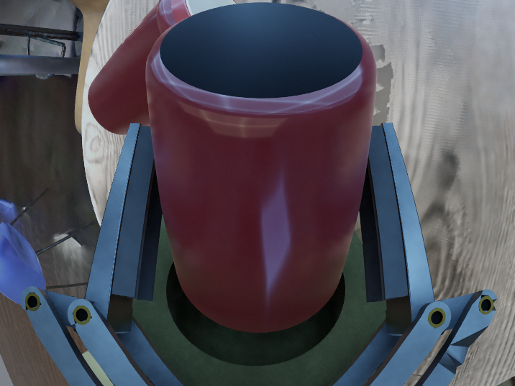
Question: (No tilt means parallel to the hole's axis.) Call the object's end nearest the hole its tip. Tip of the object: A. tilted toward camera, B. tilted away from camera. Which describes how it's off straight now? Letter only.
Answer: B

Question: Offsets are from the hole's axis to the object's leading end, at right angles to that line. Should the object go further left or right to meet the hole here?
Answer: left

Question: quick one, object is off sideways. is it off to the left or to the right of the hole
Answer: to the right

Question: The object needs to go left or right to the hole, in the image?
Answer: Left

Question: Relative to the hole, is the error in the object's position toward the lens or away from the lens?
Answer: Away from the lens

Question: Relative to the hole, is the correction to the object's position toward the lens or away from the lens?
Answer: Toward the lens

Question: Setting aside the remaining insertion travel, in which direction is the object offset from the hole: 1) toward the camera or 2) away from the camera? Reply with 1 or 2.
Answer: 2
